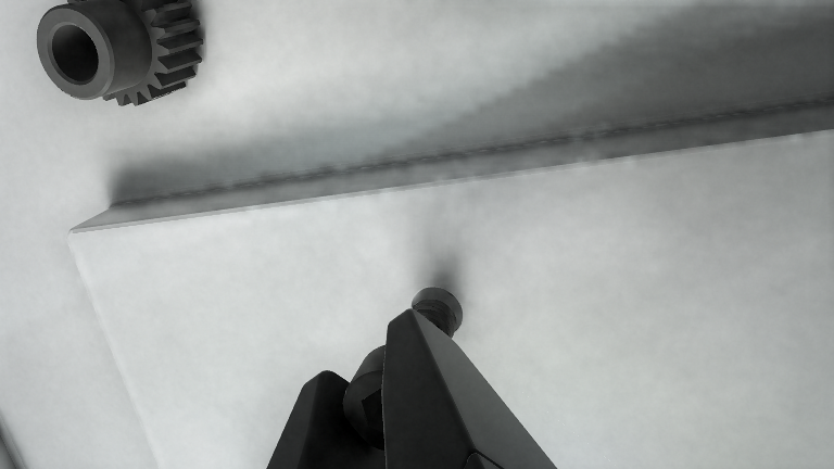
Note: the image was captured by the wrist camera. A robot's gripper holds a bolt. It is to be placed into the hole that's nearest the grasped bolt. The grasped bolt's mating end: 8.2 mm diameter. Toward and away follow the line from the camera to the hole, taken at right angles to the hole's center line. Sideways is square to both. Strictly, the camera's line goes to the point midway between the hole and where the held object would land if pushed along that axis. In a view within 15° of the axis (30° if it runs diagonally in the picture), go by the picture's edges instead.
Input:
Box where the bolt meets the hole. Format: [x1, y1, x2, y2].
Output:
[380, 270, 490, 380]
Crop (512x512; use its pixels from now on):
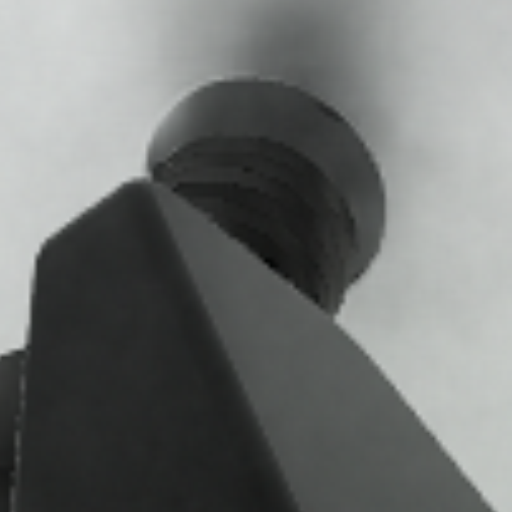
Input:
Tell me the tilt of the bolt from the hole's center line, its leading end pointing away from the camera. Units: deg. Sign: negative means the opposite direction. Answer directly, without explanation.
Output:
+6
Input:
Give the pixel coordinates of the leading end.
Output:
(245, 233)
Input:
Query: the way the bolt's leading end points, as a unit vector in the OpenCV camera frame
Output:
[0.22, -0.33, 0.92]
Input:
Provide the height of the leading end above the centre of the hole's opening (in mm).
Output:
2.8 mm
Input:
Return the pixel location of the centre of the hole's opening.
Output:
(263, 194)
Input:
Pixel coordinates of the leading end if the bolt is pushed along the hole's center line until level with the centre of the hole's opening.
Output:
(269, 197)
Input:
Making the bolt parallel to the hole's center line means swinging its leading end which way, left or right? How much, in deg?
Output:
Right, 4°
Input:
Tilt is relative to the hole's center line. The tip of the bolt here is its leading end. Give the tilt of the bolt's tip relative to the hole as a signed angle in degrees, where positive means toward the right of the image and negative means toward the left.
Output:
-4°
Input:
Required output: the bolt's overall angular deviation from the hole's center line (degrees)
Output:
8°
